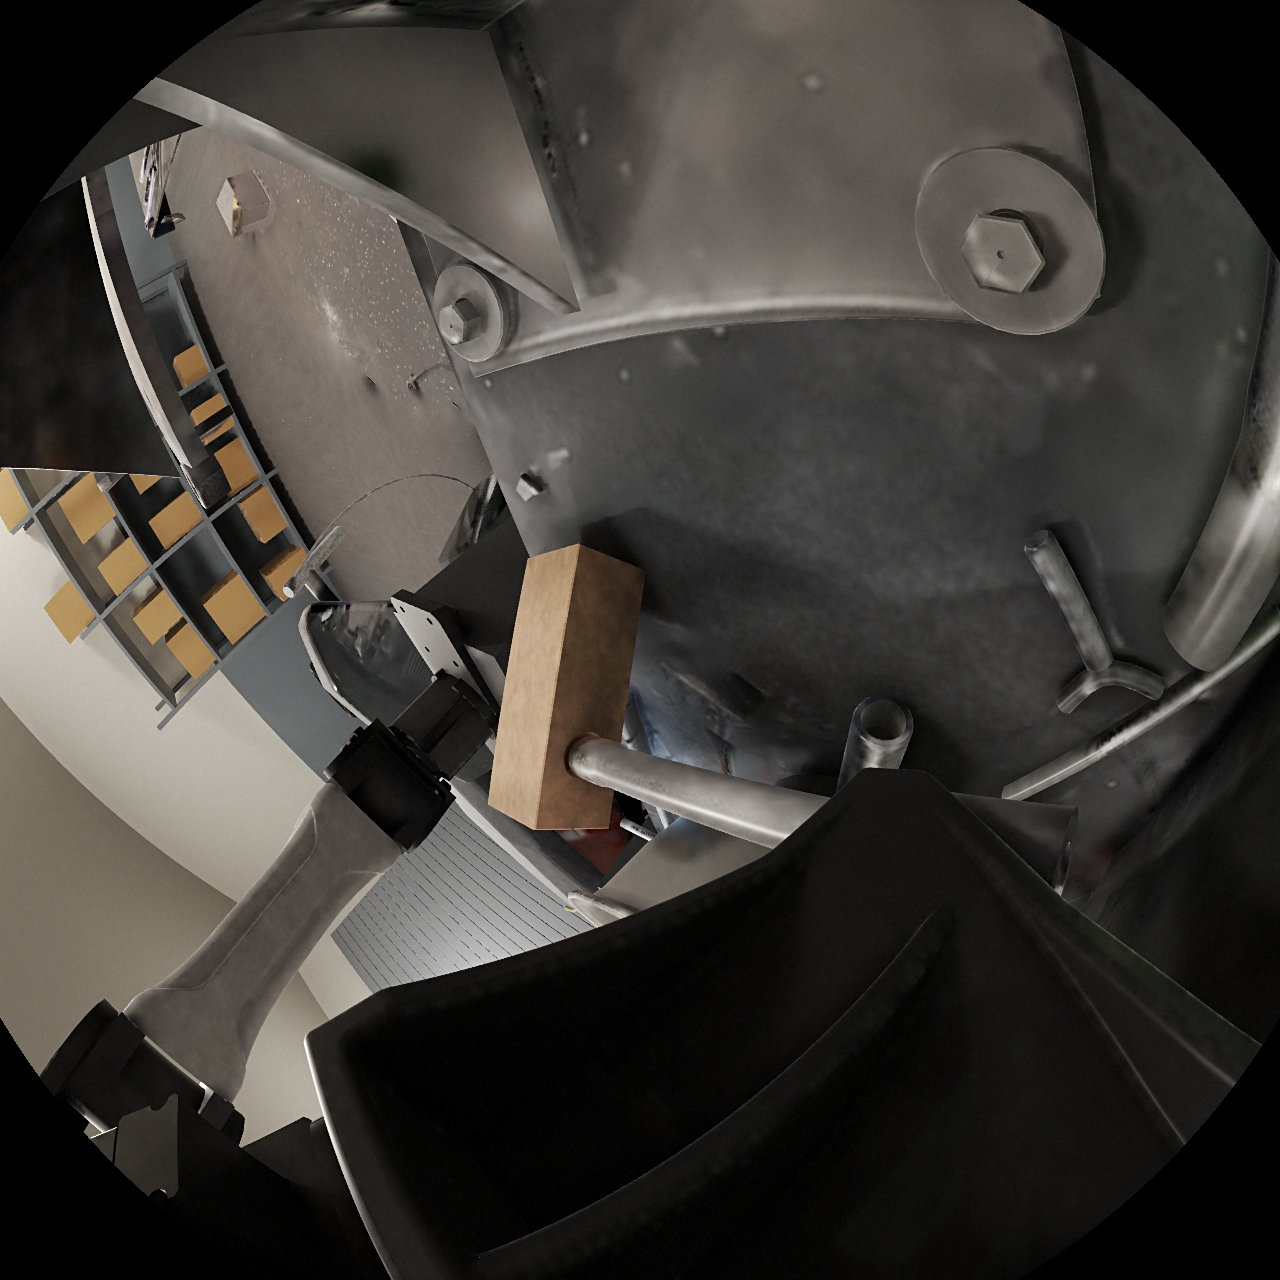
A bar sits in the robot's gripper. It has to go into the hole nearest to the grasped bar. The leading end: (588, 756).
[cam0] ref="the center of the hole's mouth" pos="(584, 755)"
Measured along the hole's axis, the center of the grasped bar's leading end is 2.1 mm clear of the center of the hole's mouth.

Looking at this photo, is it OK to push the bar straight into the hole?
No. Swing the bar's back end 2 degrees toward the top of the picture and 9 degrees further from the camera, pivoting on its leading end. Then slide it straight in.
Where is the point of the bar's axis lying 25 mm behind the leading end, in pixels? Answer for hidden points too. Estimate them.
(631, 770)
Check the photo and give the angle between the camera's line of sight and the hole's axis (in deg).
38
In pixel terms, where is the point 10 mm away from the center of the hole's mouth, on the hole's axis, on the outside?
(604, 760)
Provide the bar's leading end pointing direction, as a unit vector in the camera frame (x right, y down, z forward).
[-0.54, 0.04, 0.84]
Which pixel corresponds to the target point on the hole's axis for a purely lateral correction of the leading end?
(588, 756)
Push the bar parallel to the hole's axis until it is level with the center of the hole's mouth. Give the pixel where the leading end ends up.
(584, 755)
